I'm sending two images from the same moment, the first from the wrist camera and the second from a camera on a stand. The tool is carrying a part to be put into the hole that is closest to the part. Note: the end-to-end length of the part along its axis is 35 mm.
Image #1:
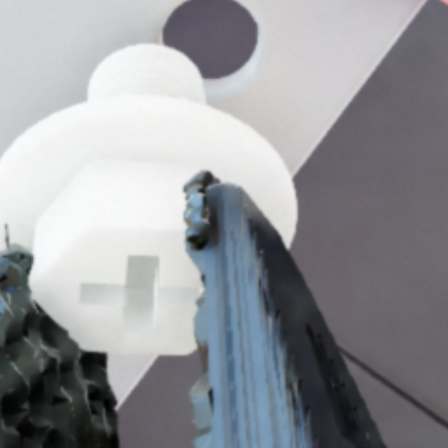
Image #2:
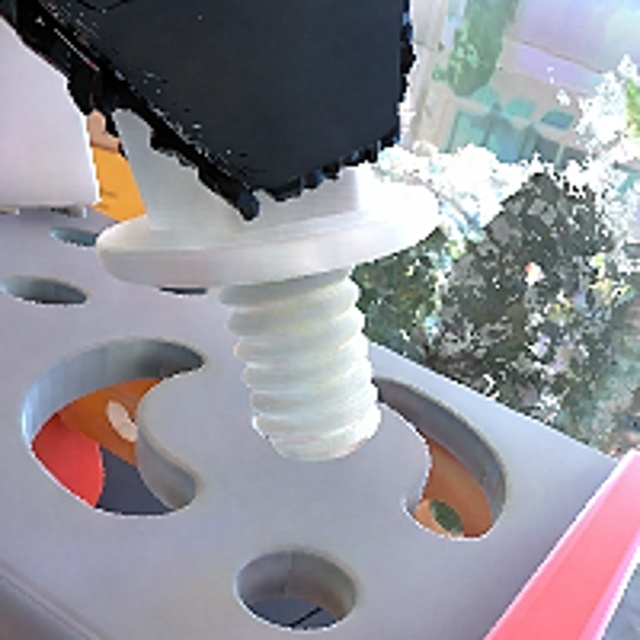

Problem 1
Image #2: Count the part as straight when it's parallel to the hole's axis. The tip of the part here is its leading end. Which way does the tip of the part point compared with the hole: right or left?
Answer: Right
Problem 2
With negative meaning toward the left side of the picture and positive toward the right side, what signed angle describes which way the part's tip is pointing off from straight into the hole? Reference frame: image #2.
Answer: +22°
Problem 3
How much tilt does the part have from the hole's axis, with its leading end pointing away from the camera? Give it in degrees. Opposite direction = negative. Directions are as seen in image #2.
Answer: 3
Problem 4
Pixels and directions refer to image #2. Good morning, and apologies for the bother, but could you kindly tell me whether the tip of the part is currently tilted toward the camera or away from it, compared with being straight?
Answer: Away
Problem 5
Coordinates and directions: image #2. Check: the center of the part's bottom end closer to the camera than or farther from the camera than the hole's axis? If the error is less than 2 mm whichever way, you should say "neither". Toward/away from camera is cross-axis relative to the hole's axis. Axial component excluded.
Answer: farther
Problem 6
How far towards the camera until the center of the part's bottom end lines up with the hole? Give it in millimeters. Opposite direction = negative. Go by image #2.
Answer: 8.1
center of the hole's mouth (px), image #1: (210, 46)
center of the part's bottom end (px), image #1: (148, 80)
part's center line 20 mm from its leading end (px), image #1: (145, 187)
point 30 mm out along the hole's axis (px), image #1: (210, 106)
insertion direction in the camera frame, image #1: [0.00, -0.35, 0.94]
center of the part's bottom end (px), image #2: (327, 437)
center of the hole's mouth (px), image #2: (298, 586)
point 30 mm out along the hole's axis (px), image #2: (344, 372)
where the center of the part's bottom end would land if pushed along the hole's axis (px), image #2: (303, 550)
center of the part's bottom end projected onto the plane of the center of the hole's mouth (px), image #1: (156, 47)
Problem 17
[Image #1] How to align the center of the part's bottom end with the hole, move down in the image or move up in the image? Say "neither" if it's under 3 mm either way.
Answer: neither
